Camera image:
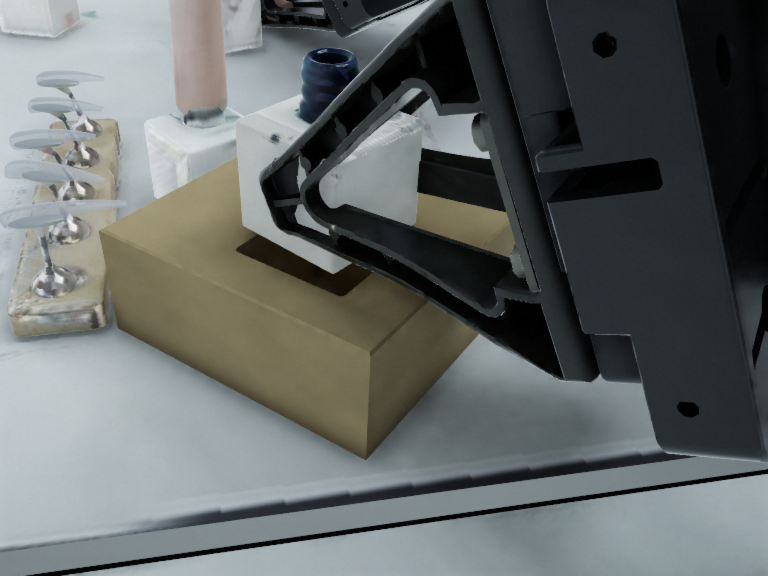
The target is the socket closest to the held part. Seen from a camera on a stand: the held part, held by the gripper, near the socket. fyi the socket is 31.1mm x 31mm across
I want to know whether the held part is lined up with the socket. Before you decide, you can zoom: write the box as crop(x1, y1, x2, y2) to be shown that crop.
crop(60, 0, 480, 420)
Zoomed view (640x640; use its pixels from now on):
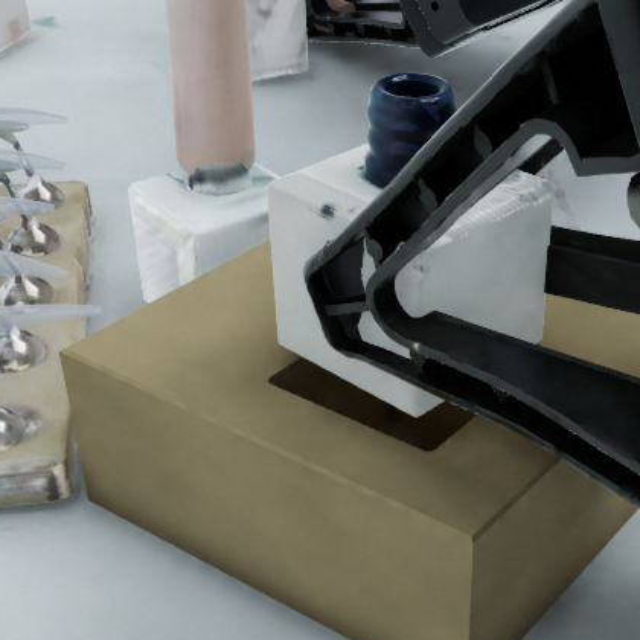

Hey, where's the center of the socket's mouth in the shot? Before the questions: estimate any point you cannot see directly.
(407, 369)

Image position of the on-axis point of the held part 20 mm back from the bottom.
(411, 228)

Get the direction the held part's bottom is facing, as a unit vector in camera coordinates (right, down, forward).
[-0.04, 0.80, 0.59]

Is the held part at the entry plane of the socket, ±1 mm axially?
no

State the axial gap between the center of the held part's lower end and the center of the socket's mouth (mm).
3.1

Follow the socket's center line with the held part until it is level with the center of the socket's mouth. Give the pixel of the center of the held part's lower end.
(411, 361)

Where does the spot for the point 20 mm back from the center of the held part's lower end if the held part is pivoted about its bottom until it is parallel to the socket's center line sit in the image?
(412, 227)

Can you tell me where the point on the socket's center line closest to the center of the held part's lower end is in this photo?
(407, 353)

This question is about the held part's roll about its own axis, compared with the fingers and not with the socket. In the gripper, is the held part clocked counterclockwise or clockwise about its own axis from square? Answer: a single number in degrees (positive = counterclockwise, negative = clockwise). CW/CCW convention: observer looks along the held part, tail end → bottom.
-7

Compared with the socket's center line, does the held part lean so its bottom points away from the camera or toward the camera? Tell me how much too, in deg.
0°

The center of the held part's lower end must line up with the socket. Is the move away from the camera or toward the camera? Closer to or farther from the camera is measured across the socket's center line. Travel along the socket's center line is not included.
toward

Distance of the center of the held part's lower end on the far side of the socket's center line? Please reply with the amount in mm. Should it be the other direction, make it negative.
2.4

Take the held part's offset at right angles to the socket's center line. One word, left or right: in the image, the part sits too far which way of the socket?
right

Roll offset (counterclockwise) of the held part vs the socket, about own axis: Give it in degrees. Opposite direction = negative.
-7

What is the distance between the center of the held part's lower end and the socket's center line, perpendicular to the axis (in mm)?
2.5
